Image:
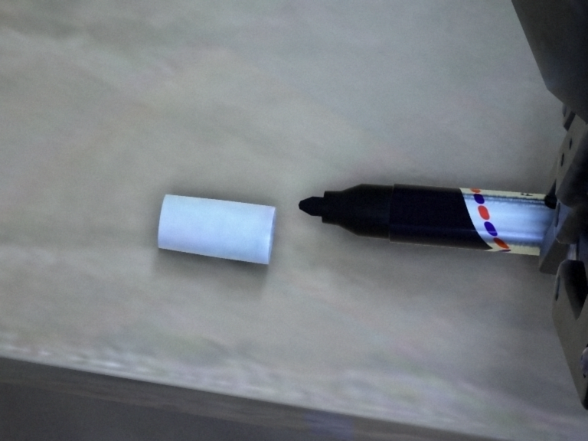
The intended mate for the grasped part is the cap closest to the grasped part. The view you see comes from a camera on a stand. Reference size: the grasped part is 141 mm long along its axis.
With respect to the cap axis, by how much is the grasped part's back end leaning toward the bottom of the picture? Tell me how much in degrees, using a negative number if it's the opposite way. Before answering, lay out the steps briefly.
Leading end at (298, 204)
50 mm back along its center line: (501, 221)
If it were straight, that would be at (499, 231)
The difference has a component of 9.8 px toward the top of the picture
At about 4.09 px/mm, that's 9.8 / 4.09 = 2.4 mm
Its back end leans asin(2.4 / 50) = 3° that way, so its leading end points toward the bottom of the picture
So: -3

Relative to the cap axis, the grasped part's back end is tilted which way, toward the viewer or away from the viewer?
toward

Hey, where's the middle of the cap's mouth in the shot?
(271, 235)

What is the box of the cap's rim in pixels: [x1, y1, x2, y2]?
[267, 207, 275, 263]

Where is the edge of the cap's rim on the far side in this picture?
(273, 235)

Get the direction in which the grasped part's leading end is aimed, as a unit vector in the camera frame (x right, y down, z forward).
[-0.99, -0.08, 0.12]

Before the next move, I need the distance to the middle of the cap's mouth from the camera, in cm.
40.9 cm

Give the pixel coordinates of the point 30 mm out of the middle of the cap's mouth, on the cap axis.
(392, 251)

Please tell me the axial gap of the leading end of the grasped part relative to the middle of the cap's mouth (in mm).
5.5 mm

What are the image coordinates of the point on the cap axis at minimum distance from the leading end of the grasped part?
(293, 238)

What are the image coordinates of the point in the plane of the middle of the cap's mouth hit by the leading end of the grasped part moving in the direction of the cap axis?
(276, 201)
